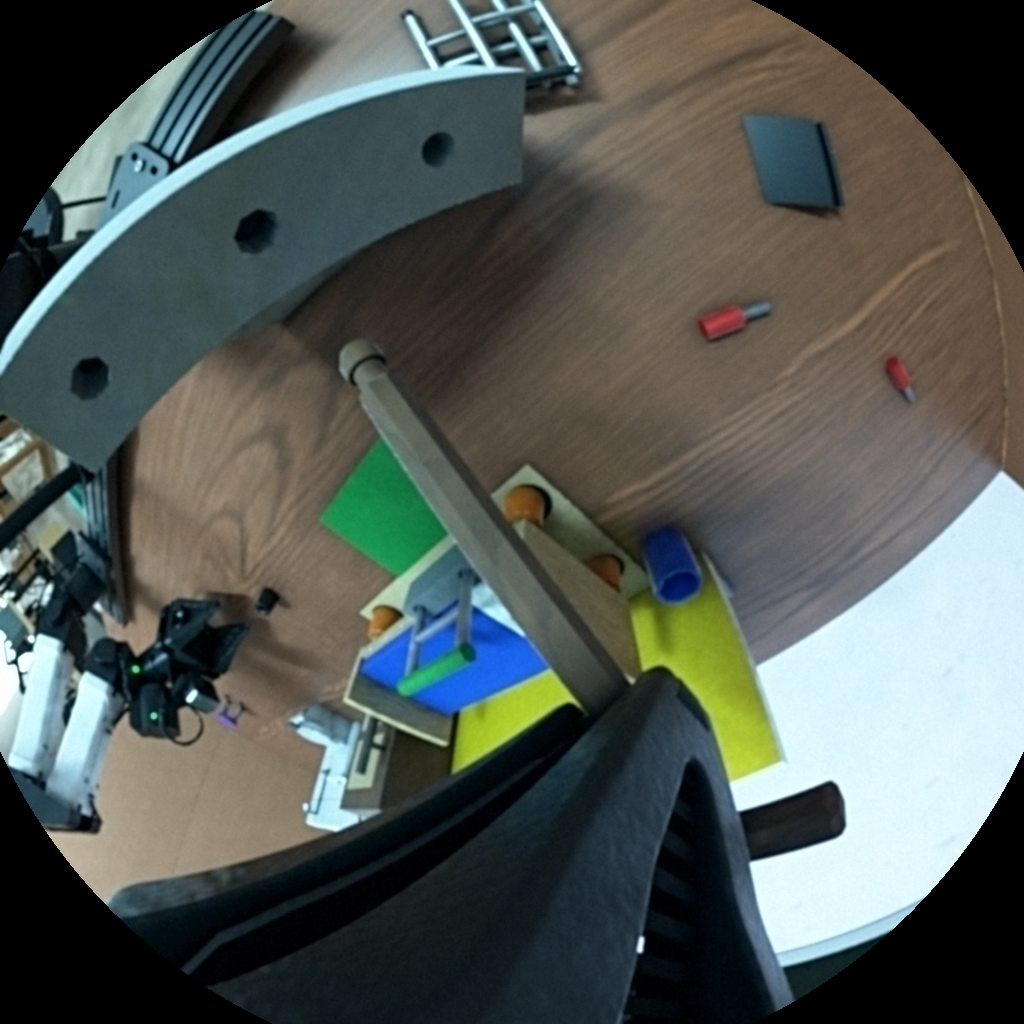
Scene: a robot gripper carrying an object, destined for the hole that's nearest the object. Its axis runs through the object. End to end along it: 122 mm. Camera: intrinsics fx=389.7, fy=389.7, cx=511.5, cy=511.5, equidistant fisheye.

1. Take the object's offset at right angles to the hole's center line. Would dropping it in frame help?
No

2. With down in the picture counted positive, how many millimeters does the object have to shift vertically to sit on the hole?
-6 mm

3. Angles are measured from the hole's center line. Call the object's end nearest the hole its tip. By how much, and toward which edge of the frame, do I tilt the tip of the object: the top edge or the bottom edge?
6° toward the bottom edge

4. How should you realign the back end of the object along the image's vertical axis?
Tilt it up

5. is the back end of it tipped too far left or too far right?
left
